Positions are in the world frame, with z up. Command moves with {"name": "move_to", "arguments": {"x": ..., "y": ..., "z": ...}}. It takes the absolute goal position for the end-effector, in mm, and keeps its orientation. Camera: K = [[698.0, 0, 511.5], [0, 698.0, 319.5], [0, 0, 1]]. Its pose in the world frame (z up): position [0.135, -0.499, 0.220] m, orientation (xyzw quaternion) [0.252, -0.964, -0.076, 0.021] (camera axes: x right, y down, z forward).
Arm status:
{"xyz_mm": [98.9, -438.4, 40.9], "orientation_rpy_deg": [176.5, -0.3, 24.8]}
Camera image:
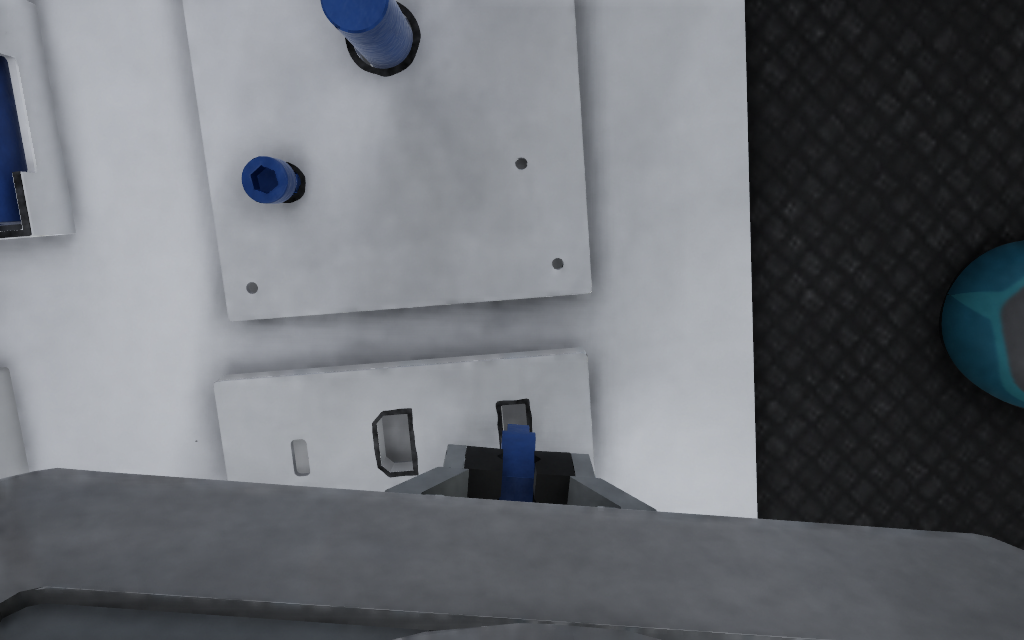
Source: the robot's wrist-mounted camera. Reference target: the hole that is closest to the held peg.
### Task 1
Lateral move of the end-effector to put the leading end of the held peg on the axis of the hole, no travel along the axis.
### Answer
{"name": "move_to", "arguments": {"x": 99.8, "y": -439.8, "z": 40.9}}
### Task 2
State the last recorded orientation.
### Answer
[176.5, -0.3, 24.8]
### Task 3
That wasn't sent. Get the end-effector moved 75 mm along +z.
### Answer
{"name": "move_to", "arguments": {"x": 98.9, "y": -438.4, "z": 115.9}}
